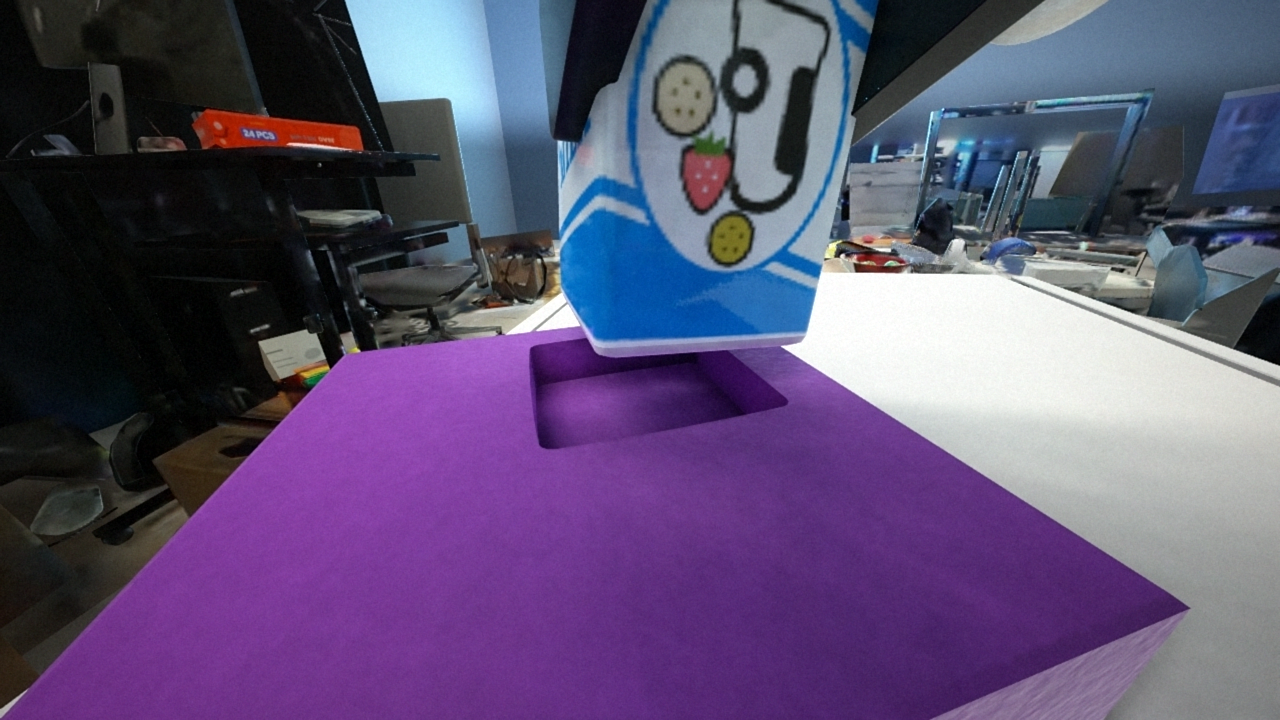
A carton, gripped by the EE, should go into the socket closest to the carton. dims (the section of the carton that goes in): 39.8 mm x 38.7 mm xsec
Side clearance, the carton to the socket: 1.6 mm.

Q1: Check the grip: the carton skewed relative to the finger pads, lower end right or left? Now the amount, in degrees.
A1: 1 degree right
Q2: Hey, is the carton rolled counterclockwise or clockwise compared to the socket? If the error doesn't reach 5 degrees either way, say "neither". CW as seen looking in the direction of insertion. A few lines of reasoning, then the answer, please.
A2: Across its lower end, its midline runs from (574, 323) to (749, 315)
Matched to the socket, that would run from (574, 321) to (751, 316)
So it's rolled about 2° counterclockwise
Answer: neither
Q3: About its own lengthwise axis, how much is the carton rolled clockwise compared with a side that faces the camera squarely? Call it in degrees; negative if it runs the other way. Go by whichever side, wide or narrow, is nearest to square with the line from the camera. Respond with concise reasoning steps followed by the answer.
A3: Across its lower end, its midline runs from (574, 323) to (749, 315)
Square to the camera, that would run from (576, 311) to (762, 326)
So it's rolled about 23° counterclockwise
Answer: -23
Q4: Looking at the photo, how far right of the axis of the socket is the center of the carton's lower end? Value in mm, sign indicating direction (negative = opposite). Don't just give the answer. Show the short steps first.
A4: Lower end at (668, 319), socket at (638, 370)
Gap along the axis ≈ 8.6 mm
Pushed straight in, it lands at (668, 357)
Its miss has a component of 30.0 px right
Scale that way ≈ 4.89 px/mm
Offset = 30.0 / 4.89 = 6.1 mm
Answer: 6.1
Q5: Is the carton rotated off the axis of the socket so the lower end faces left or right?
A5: Left
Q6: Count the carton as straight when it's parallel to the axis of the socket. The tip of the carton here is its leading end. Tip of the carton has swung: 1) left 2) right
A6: 1
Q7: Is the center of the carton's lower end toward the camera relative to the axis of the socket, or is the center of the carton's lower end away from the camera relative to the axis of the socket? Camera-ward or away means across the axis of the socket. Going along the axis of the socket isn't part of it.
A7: Away
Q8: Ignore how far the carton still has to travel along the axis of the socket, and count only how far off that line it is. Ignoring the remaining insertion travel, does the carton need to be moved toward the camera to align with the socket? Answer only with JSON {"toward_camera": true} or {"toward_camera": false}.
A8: {"toward_camera": true}
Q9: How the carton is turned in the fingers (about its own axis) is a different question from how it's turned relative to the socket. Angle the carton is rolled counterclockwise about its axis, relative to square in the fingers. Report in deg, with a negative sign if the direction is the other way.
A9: -1
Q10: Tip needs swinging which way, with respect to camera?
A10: Away from the camera.
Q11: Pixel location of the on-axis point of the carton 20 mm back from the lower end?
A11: (677, 214)
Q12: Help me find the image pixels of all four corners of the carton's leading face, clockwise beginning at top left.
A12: (560, 297), (709, 294), (808, 347), (596, 362)
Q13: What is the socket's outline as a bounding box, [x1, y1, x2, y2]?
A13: [527, 323, 796, 454]
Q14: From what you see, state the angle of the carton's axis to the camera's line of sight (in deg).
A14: 73
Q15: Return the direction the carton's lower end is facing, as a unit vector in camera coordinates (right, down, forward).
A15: [-0.06, 0.92, 0.39]
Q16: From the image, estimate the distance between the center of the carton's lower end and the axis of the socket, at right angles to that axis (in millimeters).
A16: 8.5
